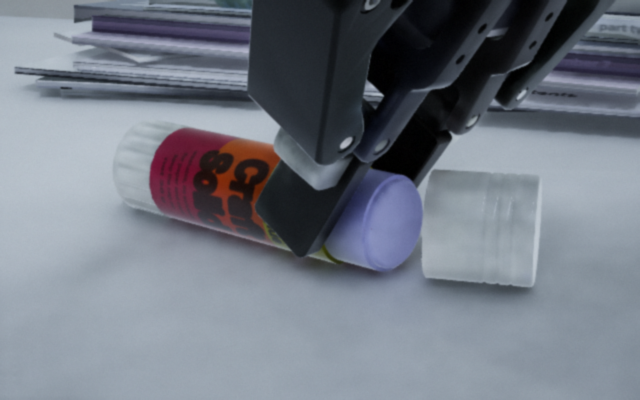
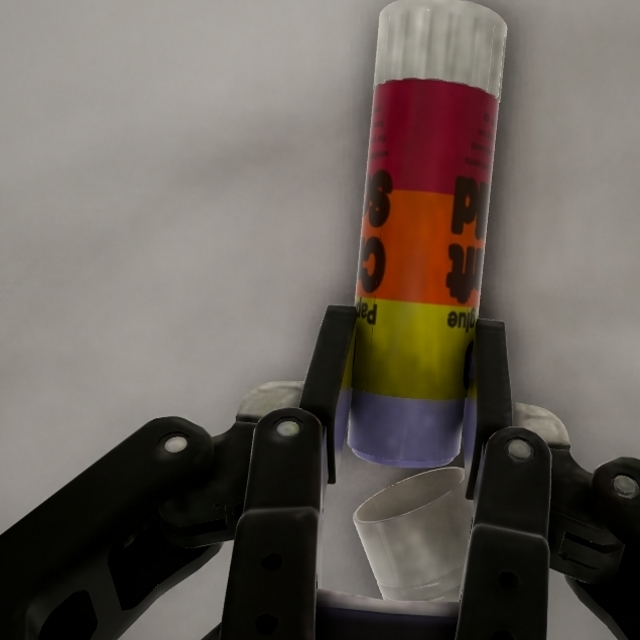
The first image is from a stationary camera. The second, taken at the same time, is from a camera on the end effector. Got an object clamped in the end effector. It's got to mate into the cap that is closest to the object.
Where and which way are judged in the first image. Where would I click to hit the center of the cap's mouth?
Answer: (429,223)

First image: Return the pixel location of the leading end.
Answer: (398,224)

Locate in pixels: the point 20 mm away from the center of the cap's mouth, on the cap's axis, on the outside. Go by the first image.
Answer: (356,217)

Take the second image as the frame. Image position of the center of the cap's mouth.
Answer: (409,493)

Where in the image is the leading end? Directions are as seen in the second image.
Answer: (402,455)

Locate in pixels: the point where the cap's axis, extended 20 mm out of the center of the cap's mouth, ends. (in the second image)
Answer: (379,415)

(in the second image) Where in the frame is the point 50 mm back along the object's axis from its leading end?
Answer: (422,245)

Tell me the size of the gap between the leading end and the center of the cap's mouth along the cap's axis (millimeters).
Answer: 8.9 mm

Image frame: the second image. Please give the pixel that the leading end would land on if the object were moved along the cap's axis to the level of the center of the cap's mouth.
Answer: (416,489)

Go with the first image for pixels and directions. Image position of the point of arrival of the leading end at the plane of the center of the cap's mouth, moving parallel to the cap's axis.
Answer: (430,227)

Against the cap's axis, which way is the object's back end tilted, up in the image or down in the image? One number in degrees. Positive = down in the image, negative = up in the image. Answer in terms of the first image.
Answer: -7.7

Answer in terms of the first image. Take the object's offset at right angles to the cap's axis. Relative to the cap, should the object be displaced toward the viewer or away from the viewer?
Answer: Toward the viewer

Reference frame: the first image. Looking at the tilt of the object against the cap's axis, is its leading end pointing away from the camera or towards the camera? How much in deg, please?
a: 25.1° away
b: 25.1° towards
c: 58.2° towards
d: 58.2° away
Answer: b

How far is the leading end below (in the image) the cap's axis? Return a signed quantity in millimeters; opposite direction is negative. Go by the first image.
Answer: +1.0

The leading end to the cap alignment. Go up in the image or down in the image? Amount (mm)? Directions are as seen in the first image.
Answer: up, 1.0 mm
